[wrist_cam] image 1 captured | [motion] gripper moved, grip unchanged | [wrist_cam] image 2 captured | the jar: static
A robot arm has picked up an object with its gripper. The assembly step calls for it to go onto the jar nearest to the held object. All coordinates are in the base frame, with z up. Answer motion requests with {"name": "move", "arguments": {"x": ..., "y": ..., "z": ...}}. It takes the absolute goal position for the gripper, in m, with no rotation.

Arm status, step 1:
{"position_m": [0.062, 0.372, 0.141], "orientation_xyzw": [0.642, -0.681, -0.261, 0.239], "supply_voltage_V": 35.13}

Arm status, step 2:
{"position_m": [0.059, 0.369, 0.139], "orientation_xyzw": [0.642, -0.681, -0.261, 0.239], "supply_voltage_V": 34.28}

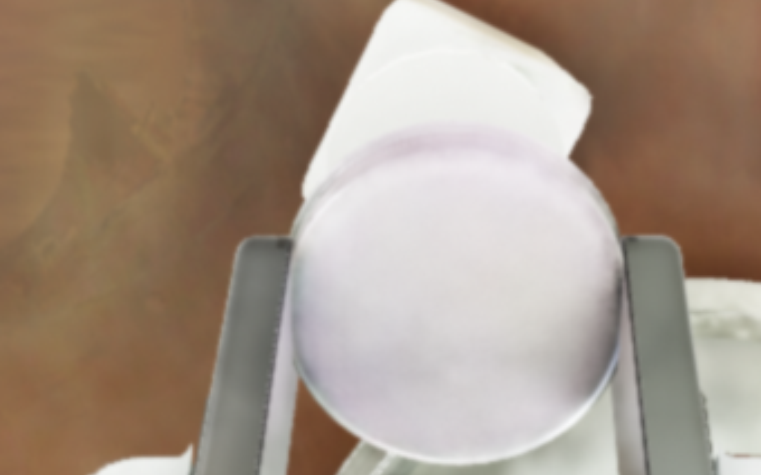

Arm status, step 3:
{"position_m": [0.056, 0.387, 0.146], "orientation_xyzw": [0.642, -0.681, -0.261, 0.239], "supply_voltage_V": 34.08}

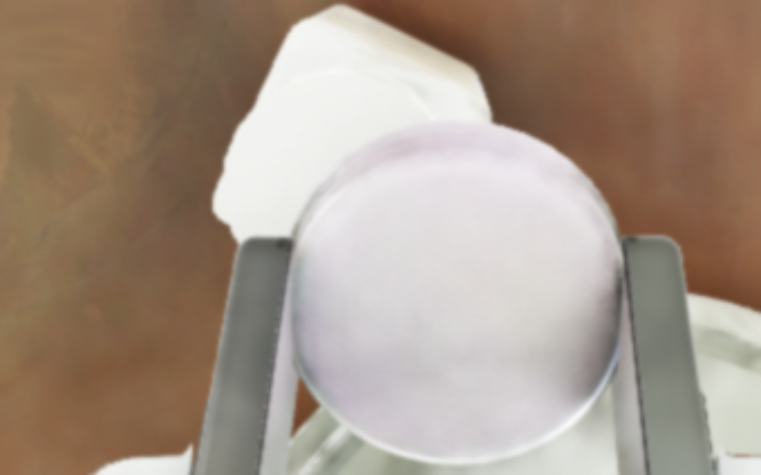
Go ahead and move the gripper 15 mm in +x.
{"name": "move", "arguments": {"x": 0.071, "y": 0.387, "z": 0.146}}
